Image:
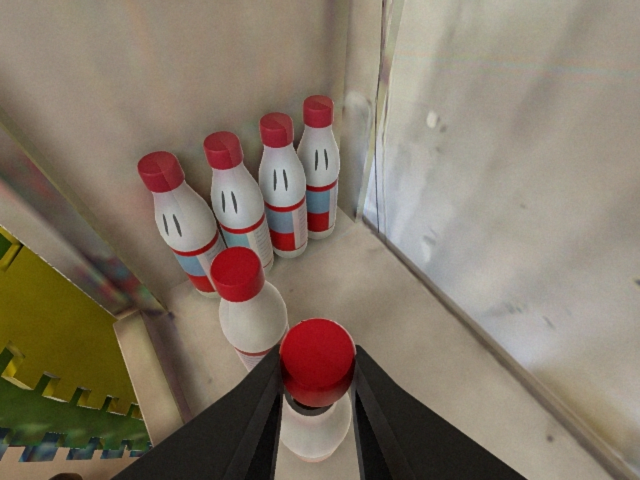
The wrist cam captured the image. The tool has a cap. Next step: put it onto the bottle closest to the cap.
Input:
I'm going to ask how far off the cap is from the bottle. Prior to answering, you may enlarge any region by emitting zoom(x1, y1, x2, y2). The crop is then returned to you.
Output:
zoom(250, 320, 410, 480)
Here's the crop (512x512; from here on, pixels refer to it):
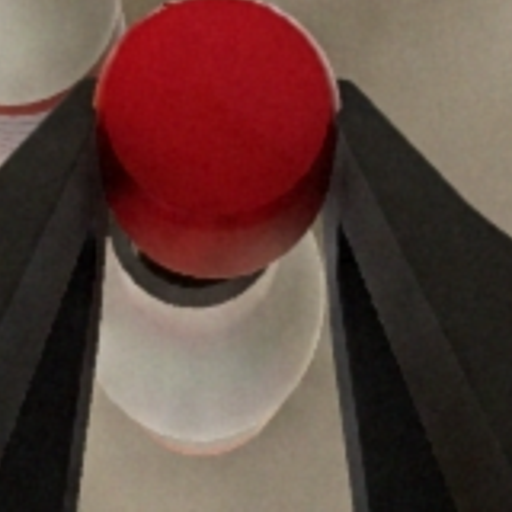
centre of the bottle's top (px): [196, 207]
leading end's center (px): [216, 152]
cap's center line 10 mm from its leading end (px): [216, 114]
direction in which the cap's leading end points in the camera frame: [-0.01, 0.69, 0.73]
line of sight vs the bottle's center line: 12 degrees
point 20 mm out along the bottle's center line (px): [193, 161]

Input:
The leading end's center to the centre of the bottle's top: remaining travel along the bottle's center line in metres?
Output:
Can't tell exactly from nearly end-on: roughly 0.0090 to 0.0230 m. A side view would settle it.
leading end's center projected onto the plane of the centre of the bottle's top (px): [215, 185]
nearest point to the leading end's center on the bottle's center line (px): [194, 176]

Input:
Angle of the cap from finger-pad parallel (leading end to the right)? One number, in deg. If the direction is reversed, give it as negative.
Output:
0

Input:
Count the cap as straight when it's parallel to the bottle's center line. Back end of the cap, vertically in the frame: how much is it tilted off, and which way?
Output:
6°, up

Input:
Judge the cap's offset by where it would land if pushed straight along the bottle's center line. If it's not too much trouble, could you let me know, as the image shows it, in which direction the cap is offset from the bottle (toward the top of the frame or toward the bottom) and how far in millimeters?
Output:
Toward the top of the frame, 2.4 mm

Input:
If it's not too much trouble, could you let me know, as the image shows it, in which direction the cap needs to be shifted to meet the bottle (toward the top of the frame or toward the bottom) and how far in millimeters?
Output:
Toward the bottom of the frame, 2.4 mm

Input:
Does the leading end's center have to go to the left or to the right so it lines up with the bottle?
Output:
left

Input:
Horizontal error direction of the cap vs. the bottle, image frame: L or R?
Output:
R
